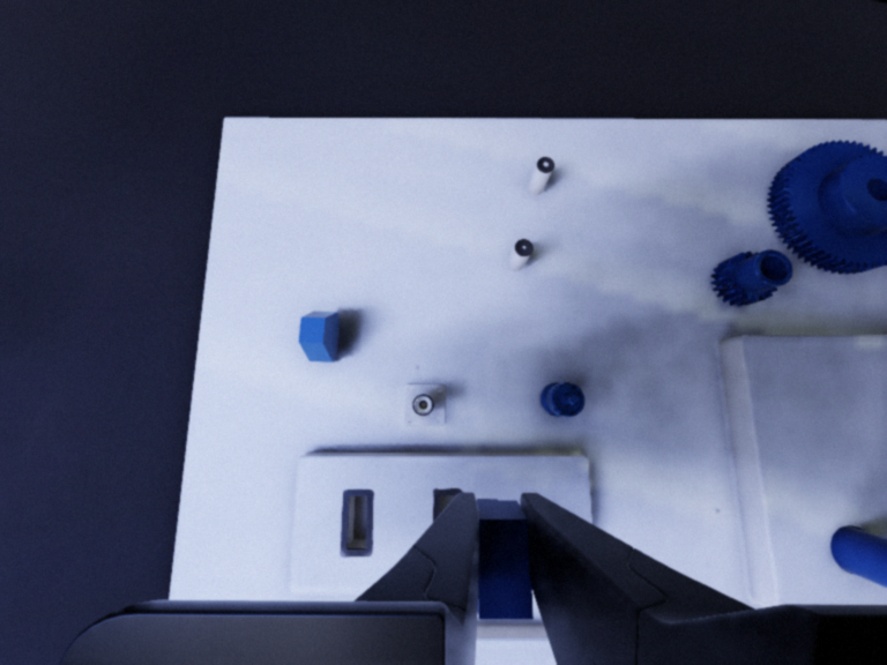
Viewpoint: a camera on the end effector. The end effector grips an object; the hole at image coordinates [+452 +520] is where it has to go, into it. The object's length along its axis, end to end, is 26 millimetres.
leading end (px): x=490, y=528
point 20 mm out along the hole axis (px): x=454, y=539
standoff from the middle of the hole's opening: 37.2 mm
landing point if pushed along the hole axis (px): x=478, y=497
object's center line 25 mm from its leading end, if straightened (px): x=504, y=564
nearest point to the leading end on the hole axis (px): x=456, y=560
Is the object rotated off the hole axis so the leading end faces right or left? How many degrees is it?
right, 1°
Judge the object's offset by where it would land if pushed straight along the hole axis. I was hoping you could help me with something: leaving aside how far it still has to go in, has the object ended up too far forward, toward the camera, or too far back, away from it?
forward
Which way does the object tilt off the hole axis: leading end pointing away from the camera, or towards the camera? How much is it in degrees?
towards, 1°
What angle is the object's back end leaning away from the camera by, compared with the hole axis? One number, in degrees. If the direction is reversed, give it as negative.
1
